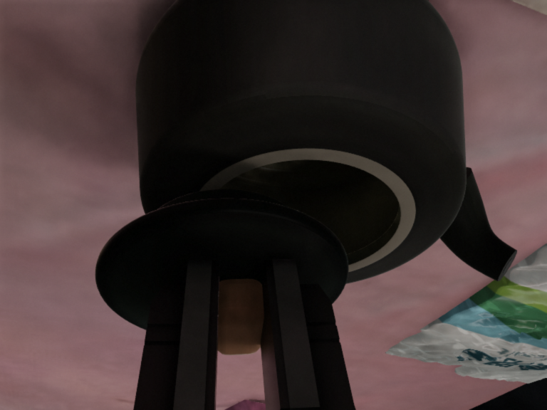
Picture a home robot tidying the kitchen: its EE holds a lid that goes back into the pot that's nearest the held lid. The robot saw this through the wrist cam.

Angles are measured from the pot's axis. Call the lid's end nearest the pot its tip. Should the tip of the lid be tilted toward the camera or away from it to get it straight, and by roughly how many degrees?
Toward the camera, 3°
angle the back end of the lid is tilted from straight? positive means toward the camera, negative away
+3°
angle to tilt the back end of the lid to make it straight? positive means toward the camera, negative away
-3°
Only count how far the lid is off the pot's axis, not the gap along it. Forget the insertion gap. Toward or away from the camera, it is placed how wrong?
Too far away from the camera
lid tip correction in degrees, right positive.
4
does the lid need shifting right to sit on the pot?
yes
